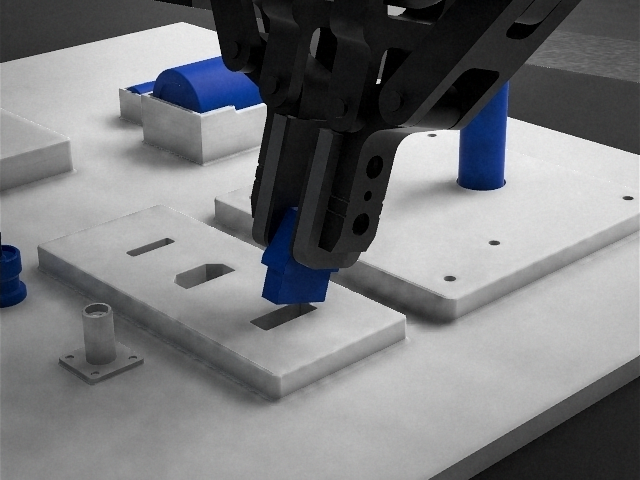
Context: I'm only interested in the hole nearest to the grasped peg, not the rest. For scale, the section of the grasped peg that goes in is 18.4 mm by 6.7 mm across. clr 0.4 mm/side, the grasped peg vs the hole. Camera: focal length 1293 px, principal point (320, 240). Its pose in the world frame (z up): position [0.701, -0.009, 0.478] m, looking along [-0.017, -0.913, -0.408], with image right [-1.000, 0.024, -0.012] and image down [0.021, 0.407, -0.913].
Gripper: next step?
Swing the grasped peg's top 13 deg to the left and 10 deg nearer to the camera, pivoting on its bottom. Shift the grasped peg 2.8 mm to the left. Then push it straight in.

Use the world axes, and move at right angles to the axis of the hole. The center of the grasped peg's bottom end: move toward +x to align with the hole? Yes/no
Yes

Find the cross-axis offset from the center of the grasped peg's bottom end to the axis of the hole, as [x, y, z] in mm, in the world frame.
[2.8, 0.4, 0.0]

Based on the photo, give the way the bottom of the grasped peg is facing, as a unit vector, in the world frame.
[0.22, 0.17, -0.96]
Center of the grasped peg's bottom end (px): (293, 299)
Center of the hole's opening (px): (283, 314)
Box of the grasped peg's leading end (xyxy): [261, 293, 324, 304]
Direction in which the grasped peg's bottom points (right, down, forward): [-0.21, 0.95, 0.23]
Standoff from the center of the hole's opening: 4.6 mm
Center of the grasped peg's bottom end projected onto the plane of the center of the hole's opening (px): (293, 313)
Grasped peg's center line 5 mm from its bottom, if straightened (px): (292, 283)
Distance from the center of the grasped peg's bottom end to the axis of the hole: 2.8 mm
